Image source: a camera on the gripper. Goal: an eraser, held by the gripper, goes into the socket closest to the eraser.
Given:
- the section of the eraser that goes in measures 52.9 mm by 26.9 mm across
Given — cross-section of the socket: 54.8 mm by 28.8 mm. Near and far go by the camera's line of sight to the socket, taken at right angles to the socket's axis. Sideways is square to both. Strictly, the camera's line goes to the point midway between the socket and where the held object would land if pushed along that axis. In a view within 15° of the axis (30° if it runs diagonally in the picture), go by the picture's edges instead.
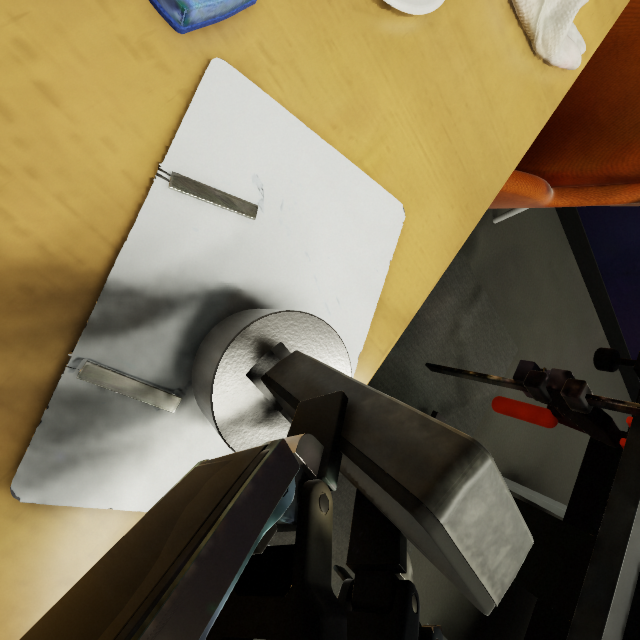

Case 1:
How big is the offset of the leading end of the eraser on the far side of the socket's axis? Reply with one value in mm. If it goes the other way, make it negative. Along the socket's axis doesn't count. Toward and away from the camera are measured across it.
4.8
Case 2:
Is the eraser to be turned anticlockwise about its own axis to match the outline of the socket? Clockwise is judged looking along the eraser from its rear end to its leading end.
Yes
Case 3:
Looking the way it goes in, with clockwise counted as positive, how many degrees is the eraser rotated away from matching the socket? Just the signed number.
+4
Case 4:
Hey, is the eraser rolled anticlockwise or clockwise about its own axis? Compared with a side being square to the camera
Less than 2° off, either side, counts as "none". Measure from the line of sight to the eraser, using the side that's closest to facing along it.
Clockwise
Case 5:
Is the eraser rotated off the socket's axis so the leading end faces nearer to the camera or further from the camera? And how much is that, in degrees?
1° further
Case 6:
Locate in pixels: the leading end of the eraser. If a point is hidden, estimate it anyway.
(297, 391)
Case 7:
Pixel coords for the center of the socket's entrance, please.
(290, 387)
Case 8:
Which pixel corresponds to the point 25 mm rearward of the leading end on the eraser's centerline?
(316, 405)
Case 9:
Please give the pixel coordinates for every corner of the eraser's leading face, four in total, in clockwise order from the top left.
(259, 378), (293, 349), (331, 403), (301, 432)
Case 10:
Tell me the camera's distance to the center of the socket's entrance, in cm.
20.6 cm
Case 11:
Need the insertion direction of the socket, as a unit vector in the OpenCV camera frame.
[-0.52, -0.04, 0.85]
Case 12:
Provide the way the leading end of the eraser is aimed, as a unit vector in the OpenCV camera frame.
[-0.46, -0.12, 0.88]
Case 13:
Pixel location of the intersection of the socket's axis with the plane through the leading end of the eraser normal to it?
(291, 388)
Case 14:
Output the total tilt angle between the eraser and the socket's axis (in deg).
5
